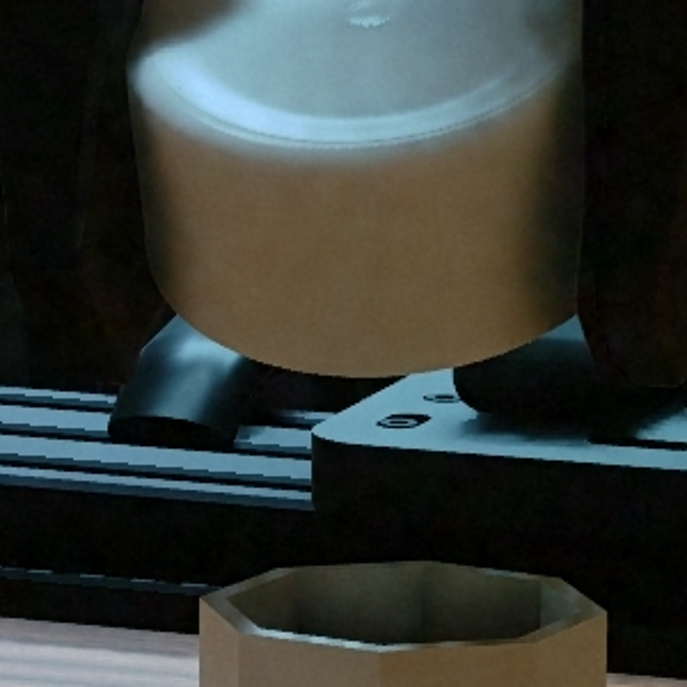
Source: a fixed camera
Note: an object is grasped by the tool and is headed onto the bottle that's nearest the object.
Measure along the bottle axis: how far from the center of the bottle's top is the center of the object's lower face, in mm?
22.2 mm
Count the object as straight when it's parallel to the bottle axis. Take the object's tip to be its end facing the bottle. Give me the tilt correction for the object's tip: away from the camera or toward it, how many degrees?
Toward the camera, 27.3°
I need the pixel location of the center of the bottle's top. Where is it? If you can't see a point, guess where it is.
[403, 604]
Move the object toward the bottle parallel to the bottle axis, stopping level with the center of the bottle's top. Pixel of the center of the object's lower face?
[391, 585]
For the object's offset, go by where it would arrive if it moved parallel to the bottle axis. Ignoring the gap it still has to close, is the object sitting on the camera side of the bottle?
No
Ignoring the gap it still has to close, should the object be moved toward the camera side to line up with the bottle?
Yes
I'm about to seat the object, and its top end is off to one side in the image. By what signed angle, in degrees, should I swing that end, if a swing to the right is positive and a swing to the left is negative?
5.9°
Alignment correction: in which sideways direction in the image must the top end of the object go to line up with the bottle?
Right
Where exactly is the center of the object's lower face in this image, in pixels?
[394, 225]
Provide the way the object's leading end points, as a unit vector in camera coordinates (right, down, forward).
[0.04, 0.75, 0.66]
